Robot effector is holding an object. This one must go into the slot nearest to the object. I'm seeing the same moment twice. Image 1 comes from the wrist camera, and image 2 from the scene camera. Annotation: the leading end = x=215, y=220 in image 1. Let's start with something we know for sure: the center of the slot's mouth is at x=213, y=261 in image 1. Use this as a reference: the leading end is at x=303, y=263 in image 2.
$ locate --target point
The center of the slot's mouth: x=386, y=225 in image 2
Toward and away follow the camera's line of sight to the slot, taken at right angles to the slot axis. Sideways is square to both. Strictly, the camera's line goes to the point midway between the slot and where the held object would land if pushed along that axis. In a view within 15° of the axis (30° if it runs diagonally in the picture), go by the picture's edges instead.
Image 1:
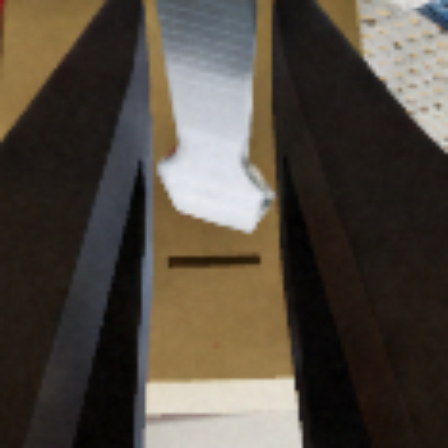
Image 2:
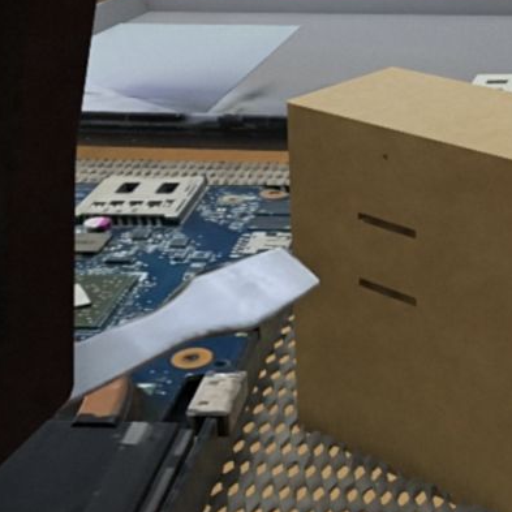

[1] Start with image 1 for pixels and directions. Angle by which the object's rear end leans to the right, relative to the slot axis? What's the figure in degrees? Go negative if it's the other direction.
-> 0
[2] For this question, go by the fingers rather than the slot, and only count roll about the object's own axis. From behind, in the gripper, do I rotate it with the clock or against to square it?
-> against
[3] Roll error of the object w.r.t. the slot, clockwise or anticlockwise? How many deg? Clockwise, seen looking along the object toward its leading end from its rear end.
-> 18° clockwise
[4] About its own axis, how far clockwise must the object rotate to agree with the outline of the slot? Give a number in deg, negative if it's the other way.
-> -18
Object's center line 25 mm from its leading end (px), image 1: x=211, y=156
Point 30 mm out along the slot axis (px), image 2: x=259, y=286
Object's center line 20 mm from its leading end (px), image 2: x=208, y=309
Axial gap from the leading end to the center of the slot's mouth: 19.8 mm
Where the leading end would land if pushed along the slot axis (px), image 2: x=383, y=225
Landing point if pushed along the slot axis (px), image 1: x=217, y=260
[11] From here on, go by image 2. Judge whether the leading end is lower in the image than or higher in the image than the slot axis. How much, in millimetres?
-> 0.2 mm higher
